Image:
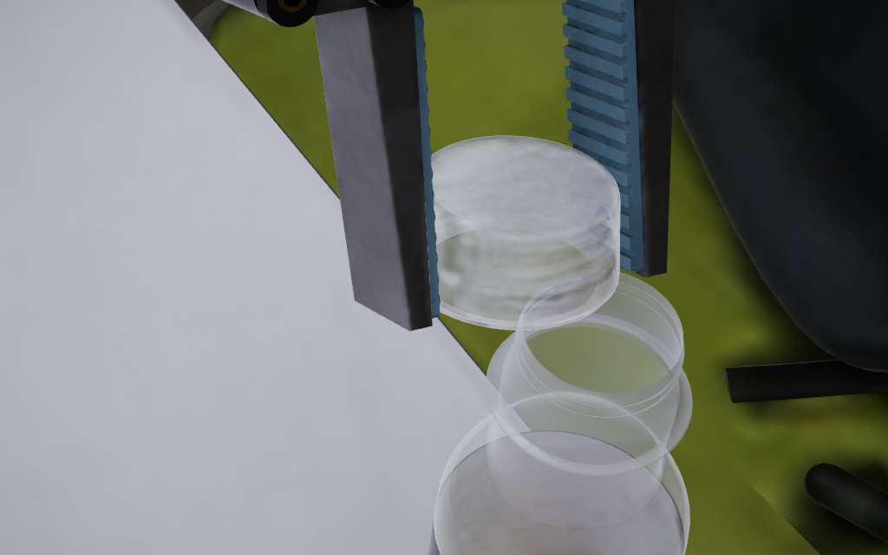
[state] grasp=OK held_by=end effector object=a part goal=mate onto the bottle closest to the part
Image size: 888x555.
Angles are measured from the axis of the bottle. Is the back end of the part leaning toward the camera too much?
No
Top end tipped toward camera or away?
away
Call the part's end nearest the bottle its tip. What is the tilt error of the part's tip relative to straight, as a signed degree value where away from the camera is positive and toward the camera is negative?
-15.6°
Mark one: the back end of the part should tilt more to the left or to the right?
right
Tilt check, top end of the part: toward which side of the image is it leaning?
Left
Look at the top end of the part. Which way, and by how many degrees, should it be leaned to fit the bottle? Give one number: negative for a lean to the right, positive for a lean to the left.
-5.7°
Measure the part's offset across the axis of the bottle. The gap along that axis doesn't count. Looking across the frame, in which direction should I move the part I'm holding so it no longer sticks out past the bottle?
To the right.
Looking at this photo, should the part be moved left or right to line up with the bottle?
It should be moved right.
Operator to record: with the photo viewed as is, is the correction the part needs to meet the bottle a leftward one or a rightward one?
Rightward
